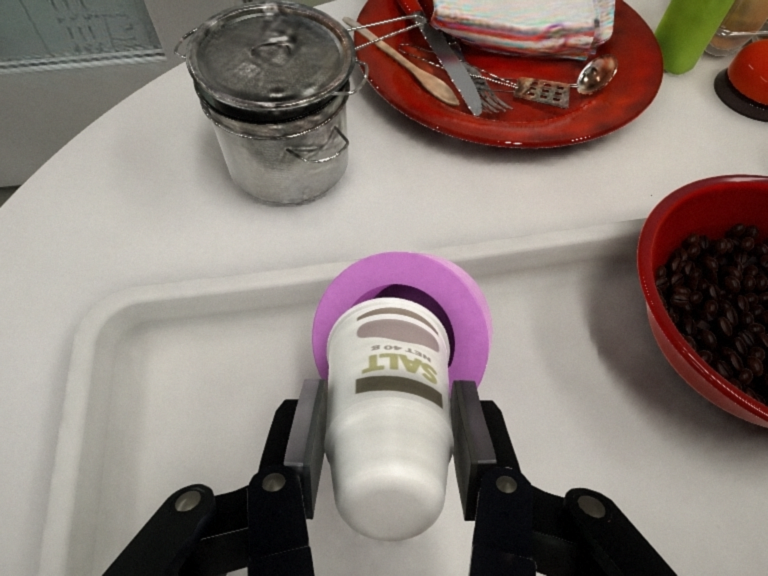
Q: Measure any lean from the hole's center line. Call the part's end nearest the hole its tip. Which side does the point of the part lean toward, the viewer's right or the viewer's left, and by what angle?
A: The viewer's left, 12.8°

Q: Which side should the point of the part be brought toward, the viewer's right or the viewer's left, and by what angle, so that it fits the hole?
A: The viewer's right, 12.8°

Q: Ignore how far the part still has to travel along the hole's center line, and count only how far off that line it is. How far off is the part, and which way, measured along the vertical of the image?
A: 1 mm toward the bottom

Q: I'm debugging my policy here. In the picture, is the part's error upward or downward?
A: Downward

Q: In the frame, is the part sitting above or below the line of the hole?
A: Below

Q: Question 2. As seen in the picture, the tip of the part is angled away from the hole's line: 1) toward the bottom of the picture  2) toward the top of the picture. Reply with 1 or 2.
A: 2

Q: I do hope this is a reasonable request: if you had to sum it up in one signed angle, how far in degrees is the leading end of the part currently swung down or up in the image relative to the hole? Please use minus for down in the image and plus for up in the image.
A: +24.2°

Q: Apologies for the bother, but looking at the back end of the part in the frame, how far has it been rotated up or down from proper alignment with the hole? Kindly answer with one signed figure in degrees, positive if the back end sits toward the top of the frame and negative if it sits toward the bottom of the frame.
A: -24.2°
